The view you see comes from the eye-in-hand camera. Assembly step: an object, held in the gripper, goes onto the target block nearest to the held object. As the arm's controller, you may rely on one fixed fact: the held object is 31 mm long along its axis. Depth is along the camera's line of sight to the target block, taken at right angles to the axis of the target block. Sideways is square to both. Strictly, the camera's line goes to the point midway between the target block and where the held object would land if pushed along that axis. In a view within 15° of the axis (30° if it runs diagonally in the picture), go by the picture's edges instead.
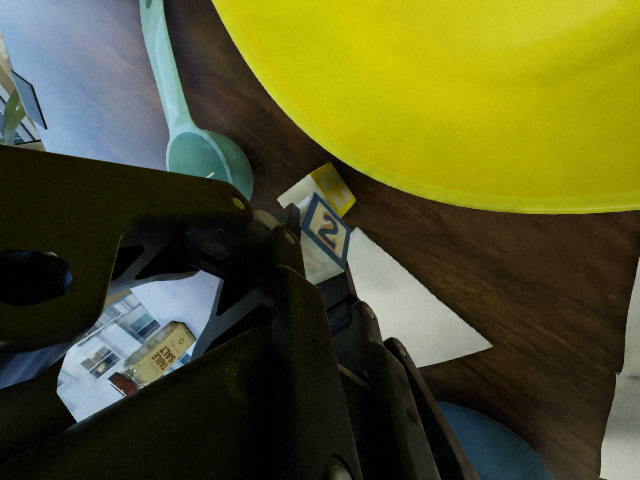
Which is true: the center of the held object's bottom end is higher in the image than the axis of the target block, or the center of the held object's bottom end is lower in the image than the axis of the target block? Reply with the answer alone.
Lower
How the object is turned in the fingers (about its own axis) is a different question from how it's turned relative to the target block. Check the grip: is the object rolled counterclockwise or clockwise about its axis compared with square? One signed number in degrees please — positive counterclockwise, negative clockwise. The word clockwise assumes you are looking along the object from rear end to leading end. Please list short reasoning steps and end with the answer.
Across its leading end, its midline runs from (294, 205) to (331, 241)
Square in the fingers, that would run from (295, 205) to (331, 242)
So it's rolled about 1° counterclockwise
So: 1
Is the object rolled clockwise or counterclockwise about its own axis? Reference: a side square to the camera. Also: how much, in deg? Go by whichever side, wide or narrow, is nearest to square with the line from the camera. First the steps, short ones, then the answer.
Across its leading end, its midline runs from (294, 205) to (331, 241)
Square to the camera, that would run from (288, 215) to (339, 234)
So it's rolled about 29° clockwise
So: Clockwise, 29°
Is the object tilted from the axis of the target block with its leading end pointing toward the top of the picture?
Yes
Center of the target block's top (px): (307, 208)
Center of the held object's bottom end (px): (314, 224)
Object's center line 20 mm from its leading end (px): (305, 248)
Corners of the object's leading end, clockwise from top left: (277, 219), (314, 190), (352, 230), (313, 252)
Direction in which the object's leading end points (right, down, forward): [0.20, -0.64, 0.74]
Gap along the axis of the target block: 6.0 mm
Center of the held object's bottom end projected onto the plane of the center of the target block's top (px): (318, 219)
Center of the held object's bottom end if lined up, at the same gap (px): (302, 213)
